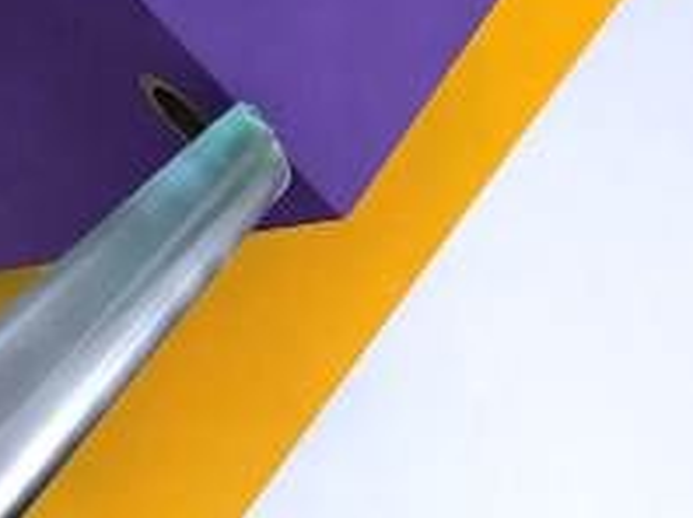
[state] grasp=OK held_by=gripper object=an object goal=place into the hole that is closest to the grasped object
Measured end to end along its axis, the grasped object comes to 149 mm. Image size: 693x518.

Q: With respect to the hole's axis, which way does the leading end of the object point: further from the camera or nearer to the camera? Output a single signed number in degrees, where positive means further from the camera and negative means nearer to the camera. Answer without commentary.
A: 19

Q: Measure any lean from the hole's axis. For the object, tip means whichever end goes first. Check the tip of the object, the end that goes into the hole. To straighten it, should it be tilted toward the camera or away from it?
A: Toward the camera

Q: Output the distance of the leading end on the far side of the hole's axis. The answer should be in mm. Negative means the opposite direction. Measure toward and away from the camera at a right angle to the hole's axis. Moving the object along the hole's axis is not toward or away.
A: -8.4

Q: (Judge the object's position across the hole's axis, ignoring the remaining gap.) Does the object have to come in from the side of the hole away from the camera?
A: No

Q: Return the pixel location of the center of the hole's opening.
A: (203, 138)

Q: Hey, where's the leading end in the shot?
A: (269, 137)

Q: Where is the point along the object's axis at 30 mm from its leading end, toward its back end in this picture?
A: (72, 344)

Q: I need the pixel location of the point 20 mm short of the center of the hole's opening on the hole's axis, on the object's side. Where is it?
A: (71, 318)

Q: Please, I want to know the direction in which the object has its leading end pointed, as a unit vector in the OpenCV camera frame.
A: [0.58, -0.52, 0.63]

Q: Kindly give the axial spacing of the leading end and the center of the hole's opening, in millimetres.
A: 1.1 mm

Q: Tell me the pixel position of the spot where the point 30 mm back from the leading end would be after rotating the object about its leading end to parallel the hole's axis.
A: (62, 424)

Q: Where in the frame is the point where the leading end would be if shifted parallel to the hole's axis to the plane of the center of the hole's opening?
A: (276, 127)

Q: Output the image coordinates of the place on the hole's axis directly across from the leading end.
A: (195, 148)
